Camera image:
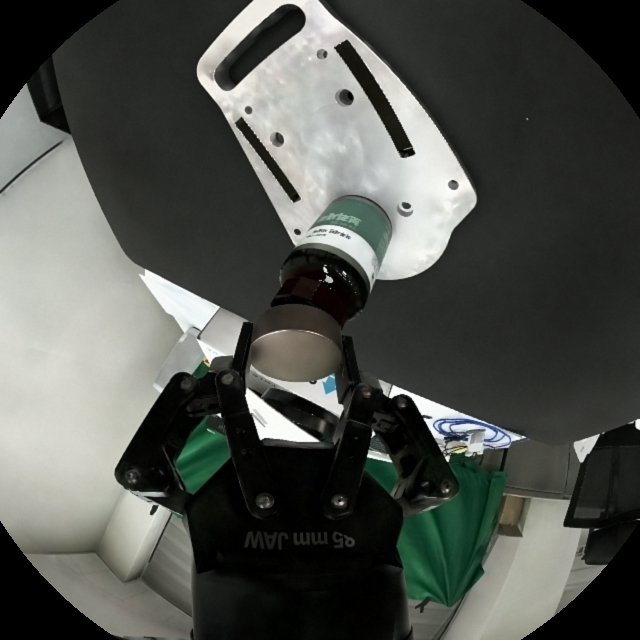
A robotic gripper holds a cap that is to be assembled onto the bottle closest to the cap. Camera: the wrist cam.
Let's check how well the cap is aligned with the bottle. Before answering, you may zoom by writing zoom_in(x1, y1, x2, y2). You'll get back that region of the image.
zoom_in(230, 280, 370, 420)
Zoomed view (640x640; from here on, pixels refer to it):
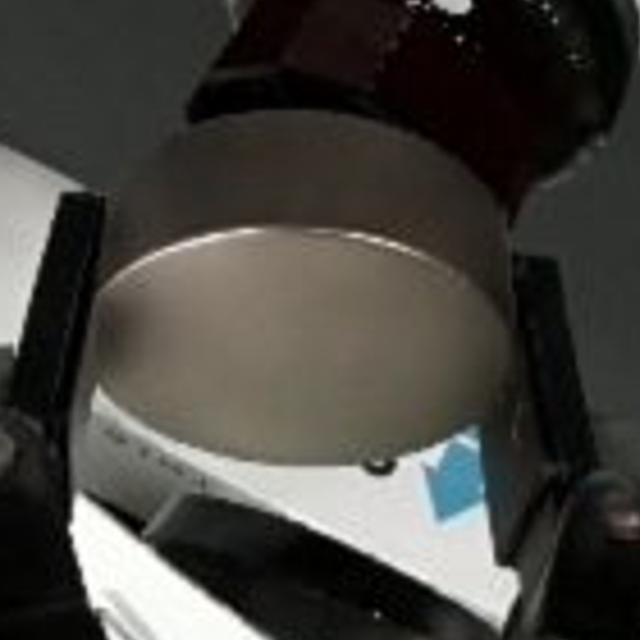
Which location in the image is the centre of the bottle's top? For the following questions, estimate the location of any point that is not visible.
(337, 186)
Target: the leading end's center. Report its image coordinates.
(303, 253)
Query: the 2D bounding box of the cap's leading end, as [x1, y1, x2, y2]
[99, 108, 508, 363]
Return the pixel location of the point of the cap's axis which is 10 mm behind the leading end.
(299, 315)
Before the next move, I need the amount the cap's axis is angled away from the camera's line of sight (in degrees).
52
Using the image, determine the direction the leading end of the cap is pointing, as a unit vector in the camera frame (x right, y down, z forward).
[-0.01, -0.75, 0.66]
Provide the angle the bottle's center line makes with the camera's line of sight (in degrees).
61
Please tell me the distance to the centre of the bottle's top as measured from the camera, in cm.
16.4 cm
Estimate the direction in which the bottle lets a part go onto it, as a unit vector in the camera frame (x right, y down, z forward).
[0.40, -0.76, 0.51]
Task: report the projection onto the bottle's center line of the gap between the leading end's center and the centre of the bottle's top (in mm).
11.9
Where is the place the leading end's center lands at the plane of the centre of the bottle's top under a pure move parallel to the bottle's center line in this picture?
(341, 184)
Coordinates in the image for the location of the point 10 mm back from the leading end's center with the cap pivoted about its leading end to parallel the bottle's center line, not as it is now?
(269, 314)
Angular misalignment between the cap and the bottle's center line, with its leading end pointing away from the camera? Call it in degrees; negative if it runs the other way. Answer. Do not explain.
15
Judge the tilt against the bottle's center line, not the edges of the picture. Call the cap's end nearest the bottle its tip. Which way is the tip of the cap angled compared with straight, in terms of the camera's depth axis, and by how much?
Away from the camera, 15°
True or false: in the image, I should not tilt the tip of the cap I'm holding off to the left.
True
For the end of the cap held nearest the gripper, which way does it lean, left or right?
right
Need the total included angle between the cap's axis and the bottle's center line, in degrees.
25
